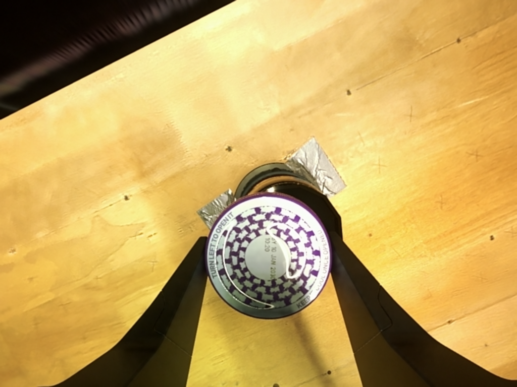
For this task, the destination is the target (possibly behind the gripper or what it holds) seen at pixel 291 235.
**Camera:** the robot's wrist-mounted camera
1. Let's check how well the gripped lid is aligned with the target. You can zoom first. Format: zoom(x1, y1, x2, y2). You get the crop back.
zoom(190, 130, 440, 380)
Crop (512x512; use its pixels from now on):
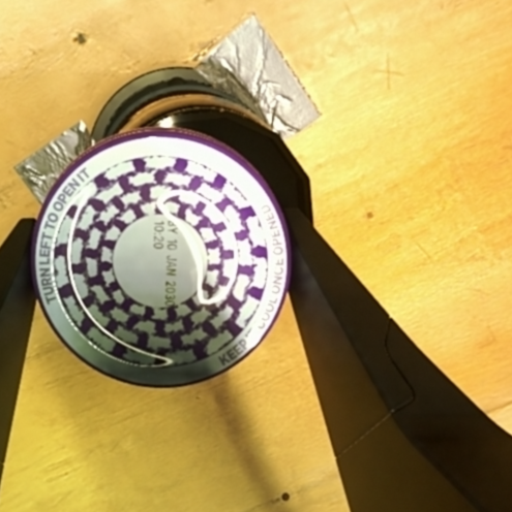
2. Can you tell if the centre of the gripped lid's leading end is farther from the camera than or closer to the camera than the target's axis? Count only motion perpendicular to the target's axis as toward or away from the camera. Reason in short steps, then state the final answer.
Leading end at (159, 252), target at (208, 215)
Gap along the axis ≈ 8.4 mm
Pushed straight on, it lands at (158, 242)
Its miss has a component of 13.2 px farther from the camera
Scale that way ≈ 3.46 px/mm
Offset = 13.2 / 3.46 = 3.8 mm
Answer: Farther
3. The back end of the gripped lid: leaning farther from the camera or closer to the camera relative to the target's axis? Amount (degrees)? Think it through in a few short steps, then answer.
If it were straight, the gripped lid would be seen about 19° from end-on
It's seen about 18° from end-on
Its back end leans 19 - 18 = 1° closer to the camera, so its leading end points farther from the camera
Answer: Closer, 1°
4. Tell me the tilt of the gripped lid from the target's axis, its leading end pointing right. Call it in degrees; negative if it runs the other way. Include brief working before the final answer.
Leading end at (159, 252)
10 mm back along its center line: (160, 265)
If it were straight, that would be at (160, 266)
The difference has a component of 0.1 px left
At about 4.09 px/mm, that's 0.1 / 4.09 = 0.0 mm
Its back end leans asin(0.0 / 10) = 0° that way
Answer: 0
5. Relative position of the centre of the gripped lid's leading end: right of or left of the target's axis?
Left
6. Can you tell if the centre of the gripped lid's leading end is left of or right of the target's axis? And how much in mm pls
Left, 15.8 mm
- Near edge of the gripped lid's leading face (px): (125, 131)
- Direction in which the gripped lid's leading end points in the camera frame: [0.03, -0.03, 1.00]
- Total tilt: 1°
